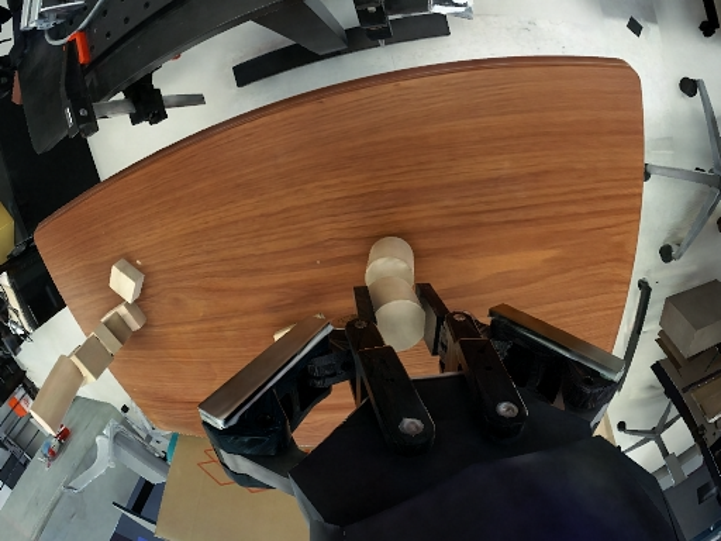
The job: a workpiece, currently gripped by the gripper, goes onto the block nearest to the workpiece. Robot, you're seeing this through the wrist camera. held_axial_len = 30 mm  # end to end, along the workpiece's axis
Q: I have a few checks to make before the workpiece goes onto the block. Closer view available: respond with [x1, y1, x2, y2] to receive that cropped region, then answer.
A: [320, 220, 470, 370]
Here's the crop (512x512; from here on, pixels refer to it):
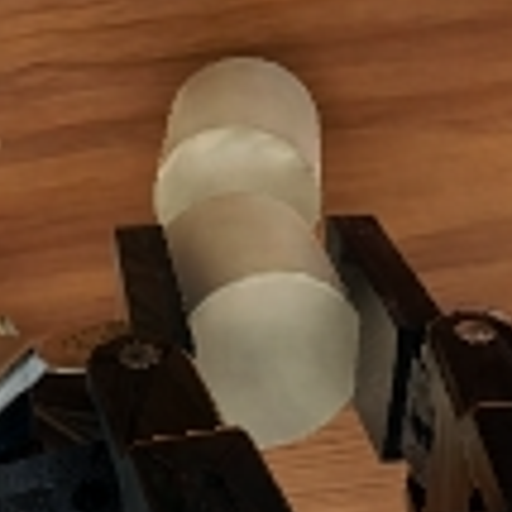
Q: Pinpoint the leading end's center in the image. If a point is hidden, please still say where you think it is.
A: [233, 272]
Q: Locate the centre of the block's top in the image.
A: [237, 202]
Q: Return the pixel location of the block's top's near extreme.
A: [241, 126]
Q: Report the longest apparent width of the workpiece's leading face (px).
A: 177 px
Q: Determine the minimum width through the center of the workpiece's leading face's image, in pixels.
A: 154 px
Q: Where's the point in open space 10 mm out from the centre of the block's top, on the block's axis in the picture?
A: [235, 233]
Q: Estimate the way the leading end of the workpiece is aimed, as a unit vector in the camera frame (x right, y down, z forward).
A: [-0.09, -0.34, 0.93]
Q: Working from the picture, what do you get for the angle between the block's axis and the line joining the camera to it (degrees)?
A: 30.6 deg
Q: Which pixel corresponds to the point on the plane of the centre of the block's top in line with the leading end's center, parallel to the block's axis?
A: [236, 228]
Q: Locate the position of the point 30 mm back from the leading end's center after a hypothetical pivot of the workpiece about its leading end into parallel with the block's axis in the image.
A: [225, 392]
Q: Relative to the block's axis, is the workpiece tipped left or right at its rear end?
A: right
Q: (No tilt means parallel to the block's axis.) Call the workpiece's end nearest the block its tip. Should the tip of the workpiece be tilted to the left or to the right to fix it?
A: The tip should be tilted to the right.
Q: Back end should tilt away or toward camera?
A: away
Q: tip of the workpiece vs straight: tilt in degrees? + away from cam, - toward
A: +9.1°
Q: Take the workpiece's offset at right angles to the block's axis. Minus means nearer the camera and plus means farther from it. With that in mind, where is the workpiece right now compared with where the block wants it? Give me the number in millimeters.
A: +5.3 mm
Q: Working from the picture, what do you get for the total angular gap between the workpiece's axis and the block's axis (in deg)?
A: 14.2 deg
